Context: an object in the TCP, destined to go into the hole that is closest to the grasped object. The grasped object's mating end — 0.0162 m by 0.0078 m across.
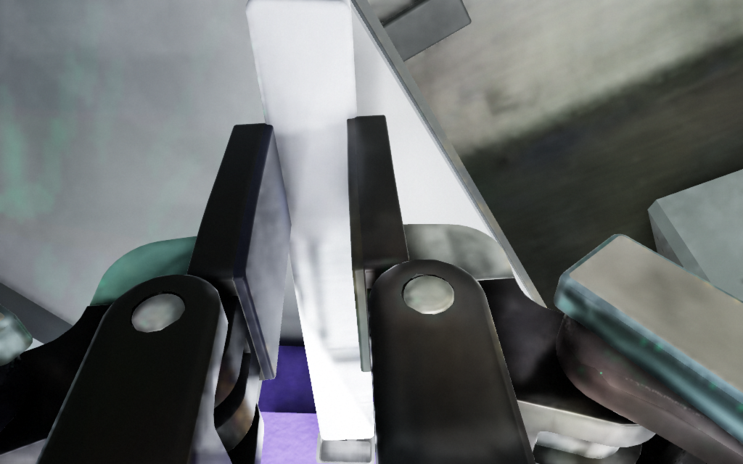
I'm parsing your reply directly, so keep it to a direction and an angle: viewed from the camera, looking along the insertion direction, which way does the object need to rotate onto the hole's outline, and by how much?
clockwise 5°
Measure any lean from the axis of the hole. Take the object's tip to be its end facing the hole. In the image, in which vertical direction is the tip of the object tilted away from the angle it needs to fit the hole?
Down
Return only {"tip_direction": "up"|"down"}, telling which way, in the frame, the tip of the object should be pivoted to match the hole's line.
{"tip_direction": "up"}
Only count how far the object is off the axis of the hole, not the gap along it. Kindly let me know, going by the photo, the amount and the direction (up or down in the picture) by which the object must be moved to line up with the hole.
Down, 2 mm
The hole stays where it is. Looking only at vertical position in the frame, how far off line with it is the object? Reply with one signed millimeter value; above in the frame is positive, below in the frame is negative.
+2 mm
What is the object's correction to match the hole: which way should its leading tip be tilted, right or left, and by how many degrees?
Left, 4 degrees
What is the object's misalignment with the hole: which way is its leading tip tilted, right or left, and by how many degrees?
Right, 4 degrees
